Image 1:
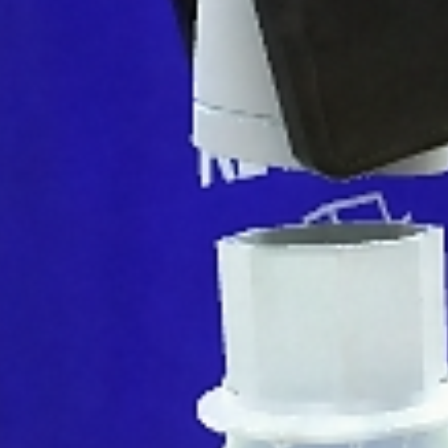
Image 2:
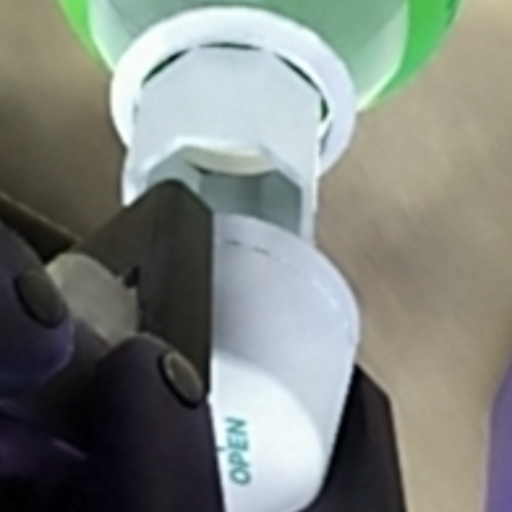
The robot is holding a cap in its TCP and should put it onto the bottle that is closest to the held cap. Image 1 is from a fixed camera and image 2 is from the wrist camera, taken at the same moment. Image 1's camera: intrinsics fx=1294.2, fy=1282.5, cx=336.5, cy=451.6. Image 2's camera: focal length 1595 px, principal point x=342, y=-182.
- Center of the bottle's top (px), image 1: x=330, y=234
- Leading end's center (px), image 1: x=323, y=154
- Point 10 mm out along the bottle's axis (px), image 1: x=325, y=141
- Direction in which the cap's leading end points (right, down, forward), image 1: [-0.08, 0.93, 0.36]
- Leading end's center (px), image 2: x=238, y=306
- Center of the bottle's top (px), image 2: x=218, y=209
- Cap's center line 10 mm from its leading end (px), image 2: x=216, y=371
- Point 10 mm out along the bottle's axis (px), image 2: x=209, y=271
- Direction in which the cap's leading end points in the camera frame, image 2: [0.19, -0.47, 0.86]
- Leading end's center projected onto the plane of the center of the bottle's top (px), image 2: x=244, y=255
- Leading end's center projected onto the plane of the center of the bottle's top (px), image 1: x=327, y=226
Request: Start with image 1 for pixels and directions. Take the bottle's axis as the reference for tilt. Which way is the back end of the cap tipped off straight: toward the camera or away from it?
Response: The back end is tipped toward the camera.
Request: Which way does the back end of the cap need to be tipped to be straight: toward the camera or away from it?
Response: The back end needs to be tipped away from the camera.
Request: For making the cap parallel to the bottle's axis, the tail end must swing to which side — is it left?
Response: Yes
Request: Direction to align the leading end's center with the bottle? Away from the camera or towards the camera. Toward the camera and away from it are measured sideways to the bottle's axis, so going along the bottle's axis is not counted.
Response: Towards
